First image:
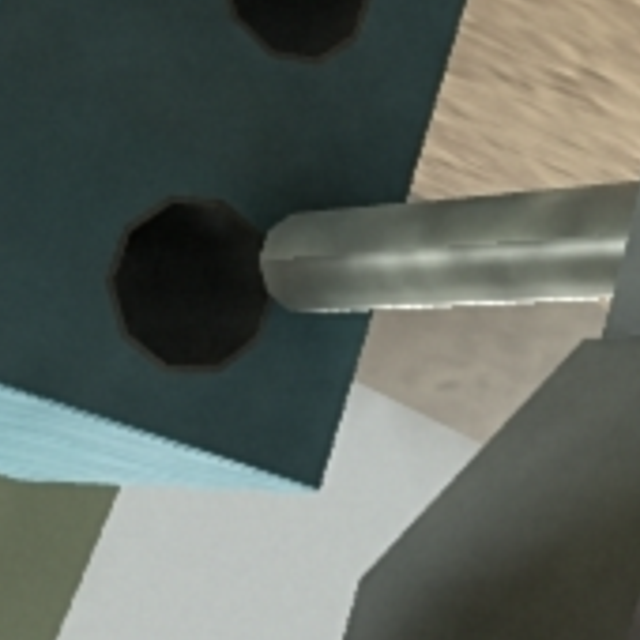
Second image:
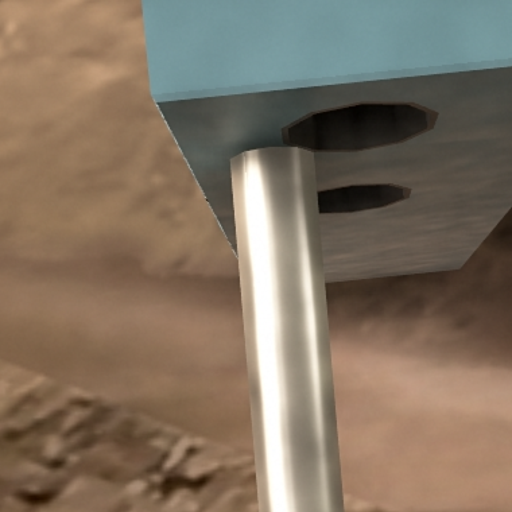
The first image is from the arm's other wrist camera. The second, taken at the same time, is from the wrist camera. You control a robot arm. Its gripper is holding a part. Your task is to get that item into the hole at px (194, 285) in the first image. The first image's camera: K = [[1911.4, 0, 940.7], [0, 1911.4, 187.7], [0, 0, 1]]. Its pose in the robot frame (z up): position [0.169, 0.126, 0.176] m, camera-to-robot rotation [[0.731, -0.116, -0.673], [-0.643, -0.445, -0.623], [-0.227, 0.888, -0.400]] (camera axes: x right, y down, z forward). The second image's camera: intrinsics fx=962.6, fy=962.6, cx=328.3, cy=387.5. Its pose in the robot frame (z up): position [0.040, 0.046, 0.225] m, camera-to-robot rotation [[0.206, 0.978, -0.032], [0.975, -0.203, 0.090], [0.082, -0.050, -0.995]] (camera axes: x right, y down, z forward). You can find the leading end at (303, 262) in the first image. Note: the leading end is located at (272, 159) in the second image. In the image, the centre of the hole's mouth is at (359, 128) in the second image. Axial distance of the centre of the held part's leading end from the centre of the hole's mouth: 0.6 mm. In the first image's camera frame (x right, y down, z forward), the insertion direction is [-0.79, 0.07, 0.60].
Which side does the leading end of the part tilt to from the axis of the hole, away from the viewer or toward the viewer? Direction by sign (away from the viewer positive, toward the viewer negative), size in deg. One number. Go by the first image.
-1
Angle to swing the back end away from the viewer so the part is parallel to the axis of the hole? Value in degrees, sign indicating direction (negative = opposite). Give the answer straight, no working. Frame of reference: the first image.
-1
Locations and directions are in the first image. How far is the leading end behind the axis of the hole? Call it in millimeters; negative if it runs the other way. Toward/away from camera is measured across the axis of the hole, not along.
10.3
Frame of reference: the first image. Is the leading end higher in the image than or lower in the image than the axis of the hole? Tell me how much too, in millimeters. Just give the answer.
Higher, 1.2 mm
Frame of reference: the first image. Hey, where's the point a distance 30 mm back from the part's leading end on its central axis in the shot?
(533, 246)
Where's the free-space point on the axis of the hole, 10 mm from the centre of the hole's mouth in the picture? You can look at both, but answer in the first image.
(263, 280)
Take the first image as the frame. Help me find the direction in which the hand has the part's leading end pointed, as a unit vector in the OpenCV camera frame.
[-0.81, 0.07, 0.59]
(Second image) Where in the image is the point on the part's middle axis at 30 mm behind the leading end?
(296, 448)
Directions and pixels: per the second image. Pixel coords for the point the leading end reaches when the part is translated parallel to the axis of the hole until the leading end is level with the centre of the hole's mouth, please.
(272, 153)
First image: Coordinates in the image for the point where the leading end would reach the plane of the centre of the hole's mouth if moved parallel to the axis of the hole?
(299, 263)
